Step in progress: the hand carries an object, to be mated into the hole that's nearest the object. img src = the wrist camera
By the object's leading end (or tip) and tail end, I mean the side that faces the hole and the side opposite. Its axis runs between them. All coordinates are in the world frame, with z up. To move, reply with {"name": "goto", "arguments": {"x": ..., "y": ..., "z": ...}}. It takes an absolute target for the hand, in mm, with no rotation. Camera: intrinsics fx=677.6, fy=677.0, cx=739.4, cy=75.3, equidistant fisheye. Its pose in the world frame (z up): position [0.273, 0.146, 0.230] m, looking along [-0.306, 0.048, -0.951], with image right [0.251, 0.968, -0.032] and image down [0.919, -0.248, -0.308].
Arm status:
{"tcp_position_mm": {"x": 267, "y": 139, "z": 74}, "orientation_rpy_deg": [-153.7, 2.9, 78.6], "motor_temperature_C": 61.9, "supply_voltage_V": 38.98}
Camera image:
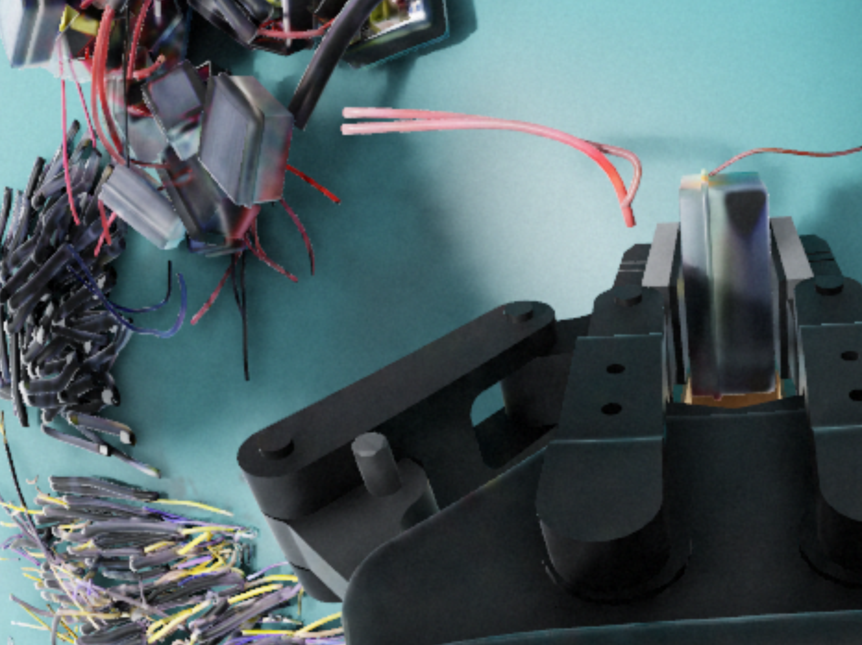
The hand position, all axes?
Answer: {"x": 267, "y": 139, "z": 74}
